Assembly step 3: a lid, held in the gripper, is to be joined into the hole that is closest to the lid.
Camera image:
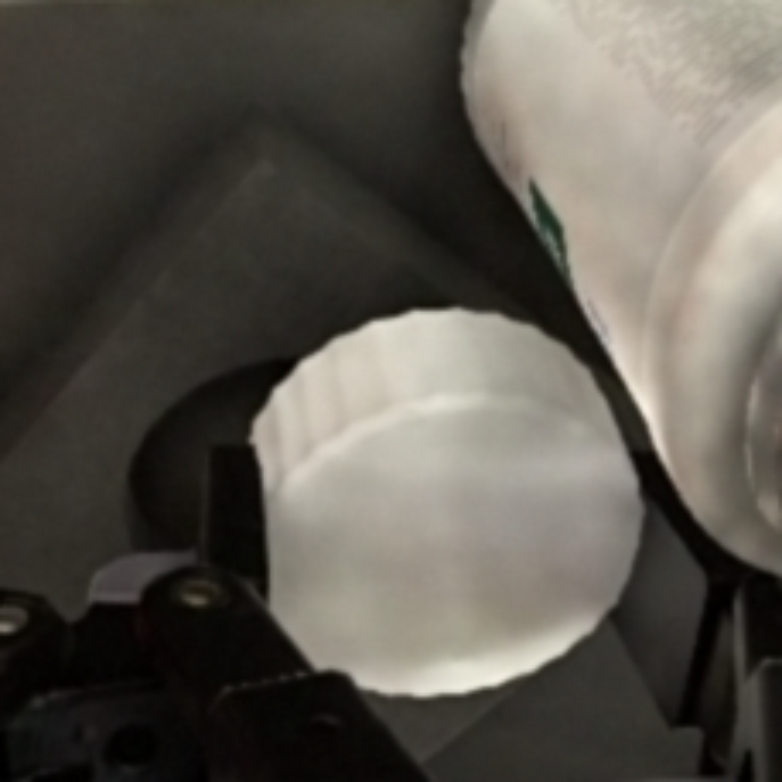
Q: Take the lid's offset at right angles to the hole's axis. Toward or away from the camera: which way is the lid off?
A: Toward the camera
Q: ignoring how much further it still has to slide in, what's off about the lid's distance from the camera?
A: it's too close
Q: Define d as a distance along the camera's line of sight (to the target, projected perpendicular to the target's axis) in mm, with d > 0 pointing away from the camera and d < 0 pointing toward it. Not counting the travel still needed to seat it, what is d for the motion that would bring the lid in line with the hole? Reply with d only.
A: 11.1
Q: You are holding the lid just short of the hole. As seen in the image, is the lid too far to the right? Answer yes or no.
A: Yes
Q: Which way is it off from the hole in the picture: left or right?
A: Right
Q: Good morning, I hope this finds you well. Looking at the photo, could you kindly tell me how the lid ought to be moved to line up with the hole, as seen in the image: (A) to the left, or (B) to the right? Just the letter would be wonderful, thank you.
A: A
